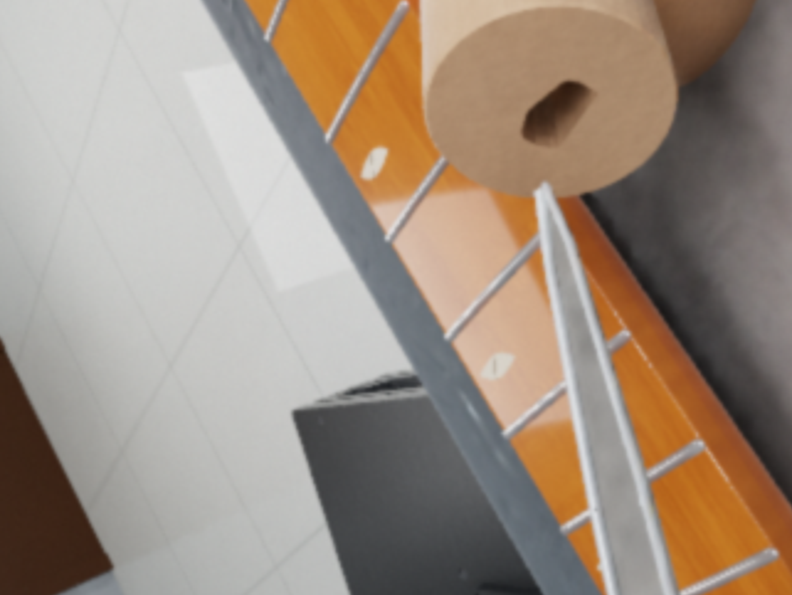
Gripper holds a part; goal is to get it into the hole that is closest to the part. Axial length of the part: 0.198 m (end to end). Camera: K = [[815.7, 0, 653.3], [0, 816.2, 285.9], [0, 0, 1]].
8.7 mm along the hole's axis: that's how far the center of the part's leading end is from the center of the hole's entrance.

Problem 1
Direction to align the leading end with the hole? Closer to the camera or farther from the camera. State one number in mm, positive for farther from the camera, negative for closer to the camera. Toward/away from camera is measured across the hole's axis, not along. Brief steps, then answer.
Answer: Leading end at (542, 188), hole at (554, 114)
Gap along the axis ≈ 8.7 mm
Pushed straight in, it lands at (535, 142)
Its miss has a component of 26.1 px farther from the camera
Scale that way ≈ 5.44 px/mm
Offset = 26.1 / 5.44 = 4.8 mm
Final answer: -4.8

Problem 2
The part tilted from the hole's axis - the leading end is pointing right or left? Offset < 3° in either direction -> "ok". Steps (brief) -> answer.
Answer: Leading end at (542, 188)
30 mm back along its center line: (588, 386)
If it were straight, that would be at (569, 383)
The difference has a component of 18.2 px right
At about 8.87 px/mm, that's 18.2 / 8.87 = 2.1 mm
Its rear end leans asin(2.1 / 30) = 4° that way, so its leading end points left
Final answer: Left

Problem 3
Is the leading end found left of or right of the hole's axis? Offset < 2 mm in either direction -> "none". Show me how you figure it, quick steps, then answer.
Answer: Leading end at (542, 188), hole at (554, 114)
Gap along the axis ≈ 8.7 mm
Pushed straight in, it lands at (535, 142)
Its miss has a component of 23.0 px left
Scale that way ≈ 7.33 px/mm
Offset = 23.0 / 7.33 = 3.1 mm
Final answer: Left

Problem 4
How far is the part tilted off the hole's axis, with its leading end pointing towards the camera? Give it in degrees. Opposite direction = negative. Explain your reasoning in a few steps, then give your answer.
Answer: If it were straight, the part would be seen about 47° from end-on
It's seen about 50° from end-on
Its rear end leans 50 - 47 = 3° farther from the camera, so its leading end points closer to the camera
Final answer: +3

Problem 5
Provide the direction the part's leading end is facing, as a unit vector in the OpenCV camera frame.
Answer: [-0.25, -0.82, 0.52]

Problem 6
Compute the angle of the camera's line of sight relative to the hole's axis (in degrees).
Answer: 42°
